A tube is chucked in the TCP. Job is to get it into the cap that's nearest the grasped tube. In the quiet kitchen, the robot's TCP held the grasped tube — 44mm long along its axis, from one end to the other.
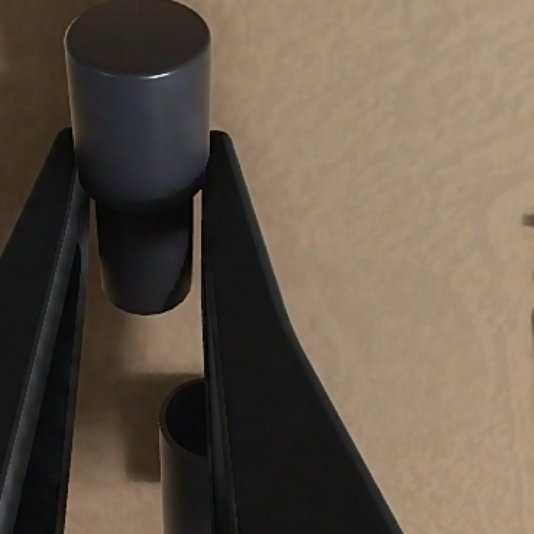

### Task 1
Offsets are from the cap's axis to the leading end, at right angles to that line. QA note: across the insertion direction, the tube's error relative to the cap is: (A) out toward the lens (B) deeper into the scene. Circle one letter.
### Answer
A

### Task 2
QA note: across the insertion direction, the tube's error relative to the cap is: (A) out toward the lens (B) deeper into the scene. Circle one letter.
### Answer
A

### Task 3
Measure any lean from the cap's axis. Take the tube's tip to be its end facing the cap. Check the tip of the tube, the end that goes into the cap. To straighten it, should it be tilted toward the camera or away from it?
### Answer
Toward the camera

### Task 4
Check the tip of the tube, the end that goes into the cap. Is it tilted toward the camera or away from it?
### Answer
Away from it

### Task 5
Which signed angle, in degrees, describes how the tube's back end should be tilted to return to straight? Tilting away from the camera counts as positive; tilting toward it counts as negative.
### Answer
+8°

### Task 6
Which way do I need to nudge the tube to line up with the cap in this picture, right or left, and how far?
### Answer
Right, 10 mm

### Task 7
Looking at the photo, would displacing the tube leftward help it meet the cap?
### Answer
No

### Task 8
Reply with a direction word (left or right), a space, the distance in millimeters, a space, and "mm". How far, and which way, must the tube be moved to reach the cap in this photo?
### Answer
right 10 mm
